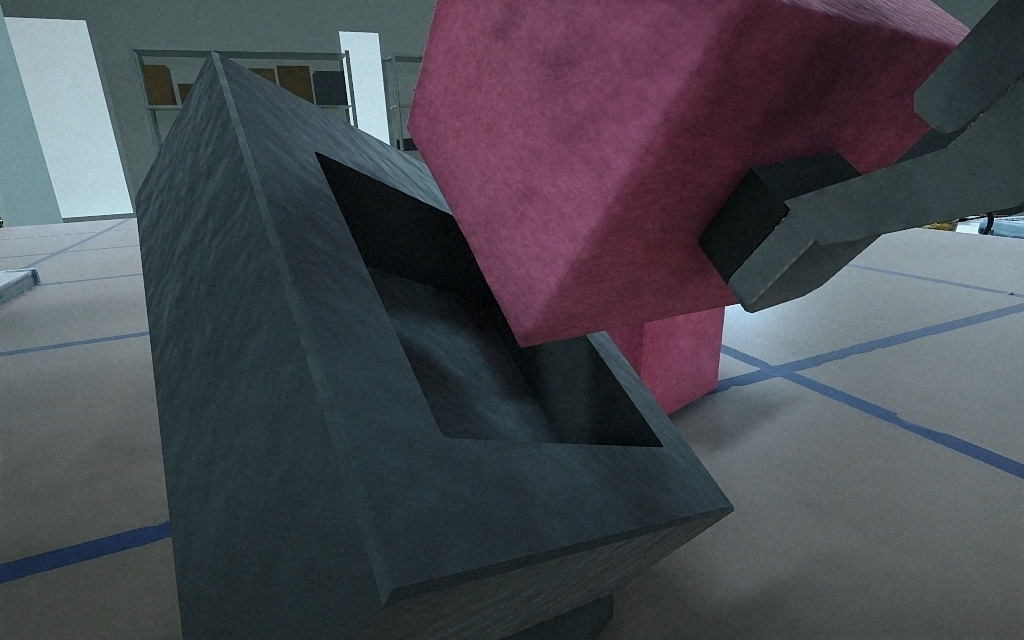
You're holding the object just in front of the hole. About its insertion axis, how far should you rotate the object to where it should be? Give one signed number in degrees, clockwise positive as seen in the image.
+3°
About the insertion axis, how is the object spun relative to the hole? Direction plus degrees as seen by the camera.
CCW 3°
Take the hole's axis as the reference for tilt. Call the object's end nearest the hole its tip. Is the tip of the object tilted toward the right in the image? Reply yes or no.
yes
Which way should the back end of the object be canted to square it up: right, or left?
It should be canted right.
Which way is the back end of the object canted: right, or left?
It's canted left.
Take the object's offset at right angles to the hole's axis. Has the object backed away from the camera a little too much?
Yes
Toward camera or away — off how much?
23 mm away from the camera.
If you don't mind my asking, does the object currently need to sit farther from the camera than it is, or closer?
closer
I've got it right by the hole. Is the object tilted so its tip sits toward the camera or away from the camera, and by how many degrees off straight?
Tip away from the camera, 27°
